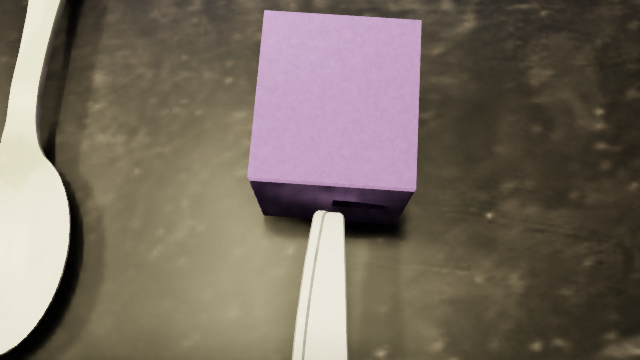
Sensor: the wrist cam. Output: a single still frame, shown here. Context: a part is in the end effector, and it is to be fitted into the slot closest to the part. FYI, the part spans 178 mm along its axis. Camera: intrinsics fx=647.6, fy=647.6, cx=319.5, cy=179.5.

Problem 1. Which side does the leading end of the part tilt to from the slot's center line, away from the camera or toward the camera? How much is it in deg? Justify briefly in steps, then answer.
If it were straight, the part would be seen about 78° from end-on
It's seen about 78° from end-on
Its back end leans 78 - 78 = 0°
Answer: 0°
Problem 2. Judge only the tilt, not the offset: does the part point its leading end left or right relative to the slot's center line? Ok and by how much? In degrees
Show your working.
Leading end at (329, 212)
20 mm back along its center line: (322, 300)
If it were straight, that would be at (323, 301)
The difference has a component of 0.3 px left
At about 4.53 px/mm, that's 0.3 / 4.53 = 0.1 mm
Its back end leans asin(0.1 / 20) = 0° that way
Answer: 0°
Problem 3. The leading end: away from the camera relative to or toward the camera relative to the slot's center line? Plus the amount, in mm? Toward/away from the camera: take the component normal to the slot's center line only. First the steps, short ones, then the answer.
Leading end at (329, 212), slot at (359, 205)
Gap along the axis ≈ 2.6 mm
Pushed straight in, it lands at (329, 201)
Its miss has a component of 1.6 px toward the camera
Scale that way ≈ 0.96 px/mm
Offset = 1.6 / 0.96 = 1.7 mm
Answer: 1.7 mm toward
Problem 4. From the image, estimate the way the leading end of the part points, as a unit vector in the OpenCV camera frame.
[0.07, -0.96, 0.26]
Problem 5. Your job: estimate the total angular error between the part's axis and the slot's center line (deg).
1
